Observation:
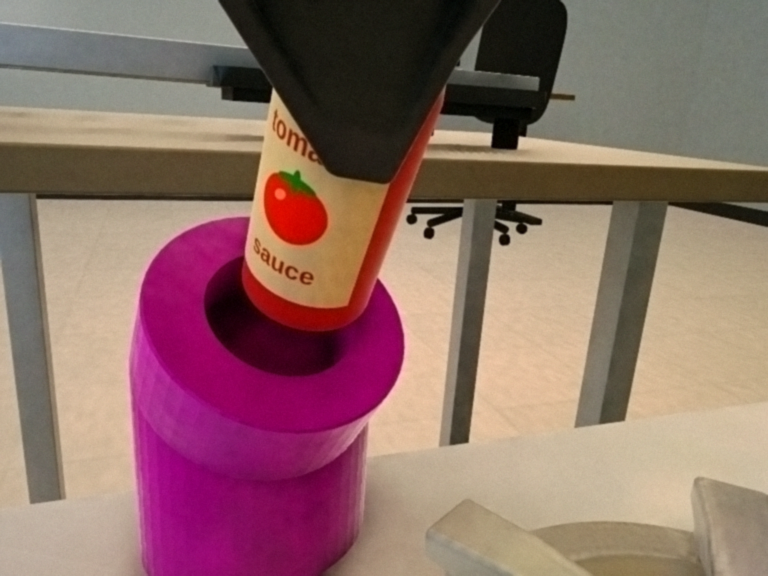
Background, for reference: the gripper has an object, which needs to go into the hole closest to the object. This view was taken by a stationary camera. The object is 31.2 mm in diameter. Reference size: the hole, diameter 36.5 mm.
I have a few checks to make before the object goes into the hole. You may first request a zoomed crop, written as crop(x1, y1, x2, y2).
crop(190, 150, 480, 440)
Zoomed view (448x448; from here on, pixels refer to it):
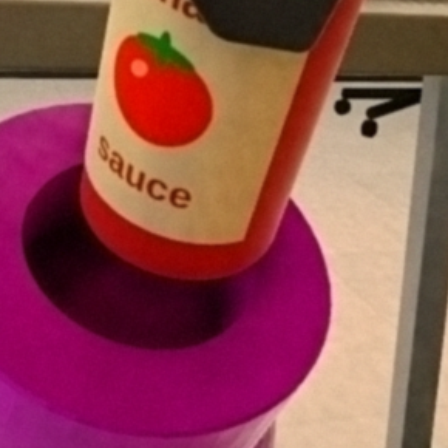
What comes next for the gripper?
Tilt the object's rear end 7.0 degrees right and 2.5 degrees towards the camera, pivoting on its leading end. Move the object 2.5 mm left and 8.0 mm towards the camera. Then guide it straight in.
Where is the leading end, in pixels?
x=178, y=210
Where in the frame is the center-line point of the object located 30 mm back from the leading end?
x=221, y=55
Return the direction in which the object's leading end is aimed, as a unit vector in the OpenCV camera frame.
[-0.28, 0.71, 0.65]
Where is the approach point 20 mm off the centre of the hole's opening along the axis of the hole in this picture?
x=183, y=159
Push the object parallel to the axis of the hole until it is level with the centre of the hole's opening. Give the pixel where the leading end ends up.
x=174, y=219
